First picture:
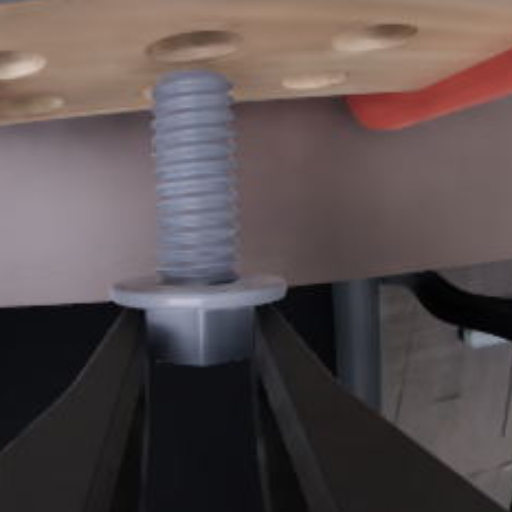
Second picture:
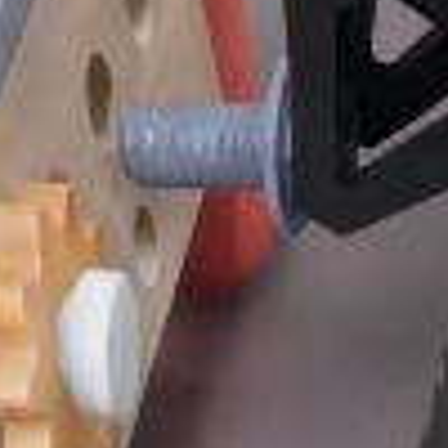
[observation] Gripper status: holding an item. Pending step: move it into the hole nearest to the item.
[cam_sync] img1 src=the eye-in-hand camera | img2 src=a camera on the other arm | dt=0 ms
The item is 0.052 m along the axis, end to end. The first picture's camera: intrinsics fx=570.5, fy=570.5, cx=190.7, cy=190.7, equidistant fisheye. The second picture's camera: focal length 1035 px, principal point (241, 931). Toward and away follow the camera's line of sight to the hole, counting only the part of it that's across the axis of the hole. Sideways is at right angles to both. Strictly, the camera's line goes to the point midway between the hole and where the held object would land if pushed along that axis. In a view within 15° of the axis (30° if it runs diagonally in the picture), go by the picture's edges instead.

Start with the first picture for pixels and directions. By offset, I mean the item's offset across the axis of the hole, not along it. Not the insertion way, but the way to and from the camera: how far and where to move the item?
9.7 mm closer to the camera
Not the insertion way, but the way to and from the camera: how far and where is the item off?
9.7 mm too far from the camera
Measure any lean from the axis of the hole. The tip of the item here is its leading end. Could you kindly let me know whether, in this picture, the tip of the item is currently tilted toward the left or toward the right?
The tip is tilted toward the right.
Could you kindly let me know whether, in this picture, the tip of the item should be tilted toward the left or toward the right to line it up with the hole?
The tip should be tilted toward the left.
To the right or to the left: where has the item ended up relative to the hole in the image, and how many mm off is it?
To the left, 0.7 mm
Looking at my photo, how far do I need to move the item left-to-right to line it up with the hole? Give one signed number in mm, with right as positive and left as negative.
+0.7 mm
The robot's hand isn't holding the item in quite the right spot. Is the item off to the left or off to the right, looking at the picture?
It's off to the left.
